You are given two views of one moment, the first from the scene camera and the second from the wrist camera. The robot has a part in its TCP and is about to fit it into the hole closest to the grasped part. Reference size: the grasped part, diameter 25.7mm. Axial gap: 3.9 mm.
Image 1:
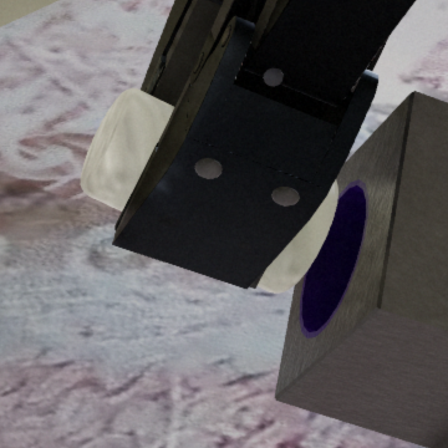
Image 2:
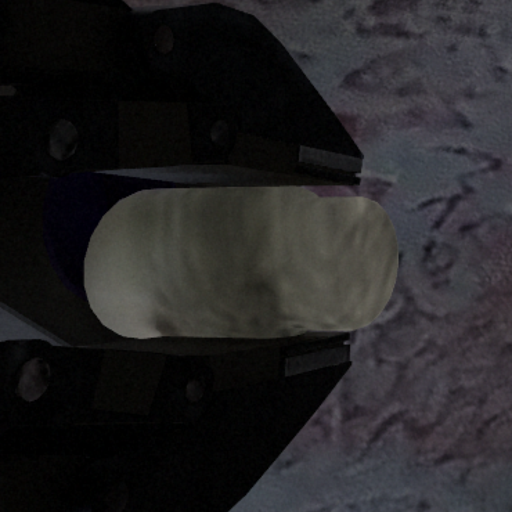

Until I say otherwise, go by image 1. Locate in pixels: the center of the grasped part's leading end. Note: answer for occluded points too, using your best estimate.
[307, 235]

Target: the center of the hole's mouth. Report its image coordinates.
[333, 258]

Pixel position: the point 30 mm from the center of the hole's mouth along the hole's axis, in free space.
[185, 209]

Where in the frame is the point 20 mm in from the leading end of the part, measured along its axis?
[216, 191]

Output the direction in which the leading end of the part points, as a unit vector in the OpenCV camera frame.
[0.86, 0.41, 0.31]

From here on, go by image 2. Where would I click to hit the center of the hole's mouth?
[116, 213]

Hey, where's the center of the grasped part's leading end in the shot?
[142, 262]

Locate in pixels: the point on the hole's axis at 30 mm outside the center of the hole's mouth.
[279, 207]

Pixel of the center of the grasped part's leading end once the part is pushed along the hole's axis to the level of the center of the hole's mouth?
[122, 263]

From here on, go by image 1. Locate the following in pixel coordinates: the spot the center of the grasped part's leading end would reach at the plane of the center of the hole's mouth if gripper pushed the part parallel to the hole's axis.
[325, 241]

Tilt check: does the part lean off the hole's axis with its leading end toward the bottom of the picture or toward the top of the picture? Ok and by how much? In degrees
down, 6°

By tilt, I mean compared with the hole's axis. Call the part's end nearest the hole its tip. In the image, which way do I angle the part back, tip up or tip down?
Tip up

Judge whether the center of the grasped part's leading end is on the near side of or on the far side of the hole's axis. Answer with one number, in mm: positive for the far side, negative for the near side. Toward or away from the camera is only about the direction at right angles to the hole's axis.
+9

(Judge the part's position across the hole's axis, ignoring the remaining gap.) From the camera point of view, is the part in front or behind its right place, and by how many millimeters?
Behind, 9 mm

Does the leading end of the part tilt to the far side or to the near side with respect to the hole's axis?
far side

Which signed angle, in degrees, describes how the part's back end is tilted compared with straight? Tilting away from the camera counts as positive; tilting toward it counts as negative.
-2°

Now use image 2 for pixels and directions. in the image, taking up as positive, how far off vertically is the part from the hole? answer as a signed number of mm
-9 mm

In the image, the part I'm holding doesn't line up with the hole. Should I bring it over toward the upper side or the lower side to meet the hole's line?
upper
